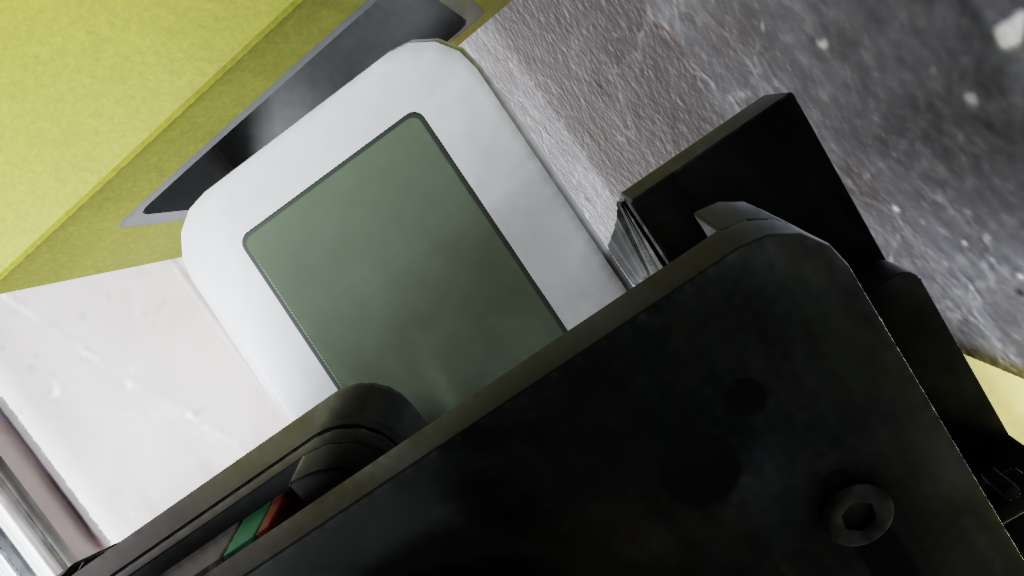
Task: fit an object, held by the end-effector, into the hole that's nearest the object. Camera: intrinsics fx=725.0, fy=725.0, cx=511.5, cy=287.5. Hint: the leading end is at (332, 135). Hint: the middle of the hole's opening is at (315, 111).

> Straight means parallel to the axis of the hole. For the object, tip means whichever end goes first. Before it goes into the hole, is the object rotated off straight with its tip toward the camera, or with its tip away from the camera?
It's rotated with its tip away from the camera.
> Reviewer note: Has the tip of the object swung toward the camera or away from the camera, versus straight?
The tip has swung 2° away from the camera.
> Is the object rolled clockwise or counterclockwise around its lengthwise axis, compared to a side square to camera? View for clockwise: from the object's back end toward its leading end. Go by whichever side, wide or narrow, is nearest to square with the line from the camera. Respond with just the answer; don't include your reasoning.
counterclockwise
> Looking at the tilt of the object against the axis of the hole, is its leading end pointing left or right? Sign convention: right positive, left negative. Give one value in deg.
+2
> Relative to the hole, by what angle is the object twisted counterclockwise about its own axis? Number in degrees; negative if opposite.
-7
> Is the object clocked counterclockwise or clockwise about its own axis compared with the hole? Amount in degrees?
7 deg clockwise
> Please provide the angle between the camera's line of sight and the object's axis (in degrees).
72
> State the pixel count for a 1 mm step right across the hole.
4.4
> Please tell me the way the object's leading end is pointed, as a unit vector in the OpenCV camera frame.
[-0.56, -0.83, 0.01]
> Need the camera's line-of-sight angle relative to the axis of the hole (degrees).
72
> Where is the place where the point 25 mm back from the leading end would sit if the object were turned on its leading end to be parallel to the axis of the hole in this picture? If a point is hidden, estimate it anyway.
(396, 224)
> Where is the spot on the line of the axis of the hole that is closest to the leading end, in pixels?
(332, 134)
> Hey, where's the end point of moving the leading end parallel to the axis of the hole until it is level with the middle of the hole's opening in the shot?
(315, 112)
